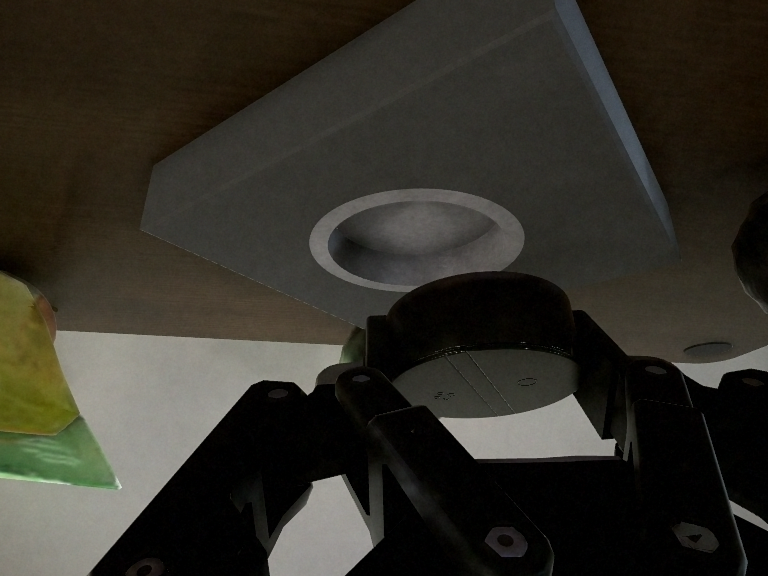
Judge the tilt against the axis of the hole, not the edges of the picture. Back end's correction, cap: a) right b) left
b
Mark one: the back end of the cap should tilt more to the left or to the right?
left
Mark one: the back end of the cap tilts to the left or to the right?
right
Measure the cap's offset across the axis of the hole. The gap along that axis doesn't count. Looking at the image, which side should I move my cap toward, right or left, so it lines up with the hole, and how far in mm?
Left, 18.0 mm
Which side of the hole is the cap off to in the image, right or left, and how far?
Right, 18.0 mm
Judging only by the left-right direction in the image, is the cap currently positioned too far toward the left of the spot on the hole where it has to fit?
No
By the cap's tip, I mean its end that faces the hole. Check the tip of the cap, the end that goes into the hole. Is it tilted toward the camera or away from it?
Away from it
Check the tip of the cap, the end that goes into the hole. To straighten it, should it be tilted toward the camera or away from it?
Toward the camera
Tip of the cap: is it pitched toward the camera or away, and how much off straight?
Away, 7°
